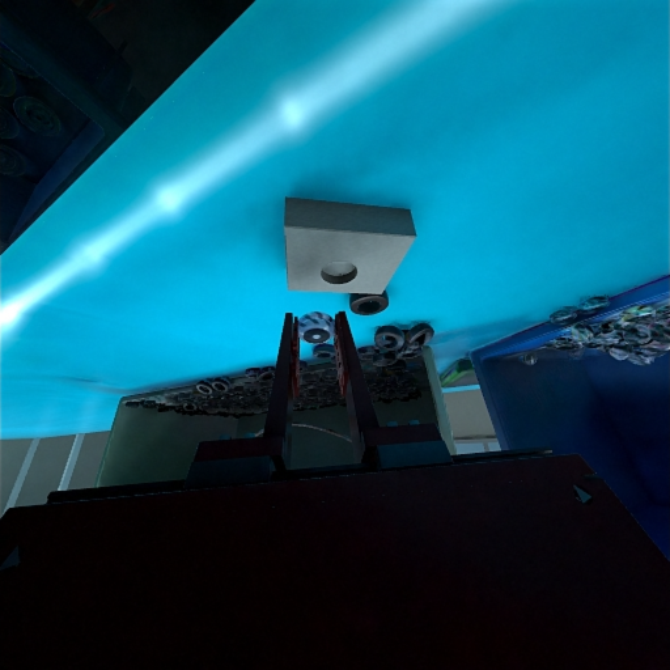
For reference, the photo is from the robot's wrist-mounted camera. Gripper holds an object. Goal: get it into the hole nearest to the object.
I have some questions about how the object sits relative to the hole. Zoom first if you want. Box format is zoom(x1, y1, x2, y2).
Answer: zoom(240, 220, 390, 370)
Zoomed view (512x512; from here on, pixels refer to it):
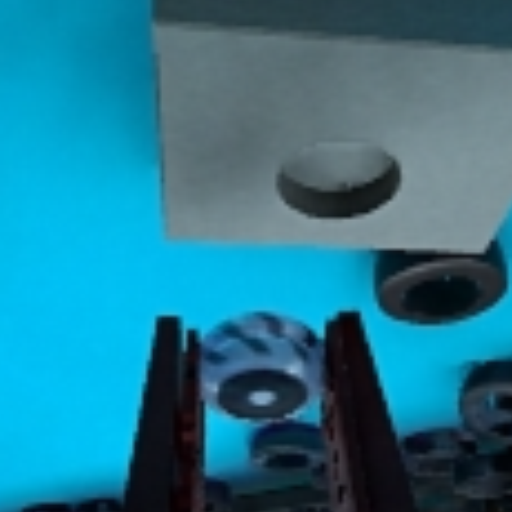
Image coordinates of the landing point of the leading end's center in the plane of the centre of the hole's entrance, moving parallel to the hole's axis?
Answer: [255, 196]
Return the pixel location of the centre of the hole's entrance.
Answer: [339, 182]
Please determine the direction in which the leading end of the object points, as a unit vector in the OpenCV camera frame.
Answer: [-0.08, -0.82, 0.56]
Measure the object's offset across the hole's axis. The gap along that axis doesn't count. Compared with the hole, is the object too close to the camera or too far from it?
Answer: Too far
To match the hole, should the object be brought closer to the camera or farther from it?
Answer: Closer
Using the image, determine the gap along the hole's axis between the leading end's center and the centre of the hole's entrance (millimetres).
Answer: 31 mm
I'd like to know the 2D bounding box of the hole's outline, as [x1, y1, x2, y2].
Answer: [276, 140, 401, 219]
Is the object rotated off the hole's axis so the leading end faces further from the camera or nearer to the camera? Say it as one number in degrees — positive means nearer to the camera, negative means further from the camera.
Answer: -12
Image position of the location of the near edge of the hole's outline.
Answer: [340, 140]
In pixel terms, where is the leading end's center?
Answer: [259, 342]
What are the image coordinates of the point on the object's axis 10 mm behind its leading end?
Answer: [262, 388]
